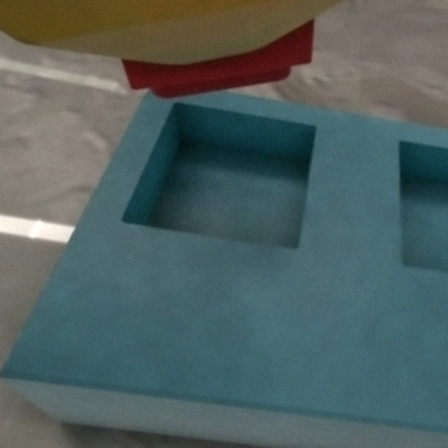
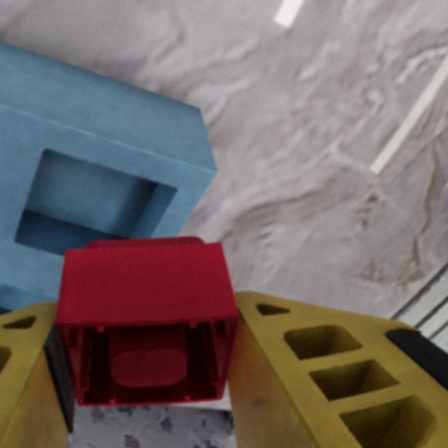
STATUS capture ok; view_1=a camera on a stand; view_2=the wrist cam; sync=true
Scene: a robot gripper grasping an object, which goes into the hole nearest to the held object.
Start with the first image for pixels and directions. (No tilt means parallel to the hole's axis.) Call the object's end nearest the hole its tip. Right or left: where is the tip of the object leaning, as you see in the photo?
right
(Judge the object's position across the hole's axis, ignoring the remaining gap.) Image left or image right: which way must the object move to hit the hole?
Image right
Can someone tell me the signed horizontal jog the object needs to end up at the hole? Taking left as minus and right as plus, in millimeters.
+2.6 mm
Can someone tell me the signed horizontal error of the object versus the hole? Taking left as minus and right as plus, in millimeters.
-2.6 mm
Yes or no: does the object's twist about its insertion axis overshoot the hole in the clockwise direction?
No
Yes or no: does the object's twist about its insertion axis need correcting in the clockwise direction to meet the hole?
Yes
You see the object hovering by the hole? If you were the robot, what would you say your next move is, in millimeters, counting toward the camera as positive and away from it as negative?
+13.6 mm
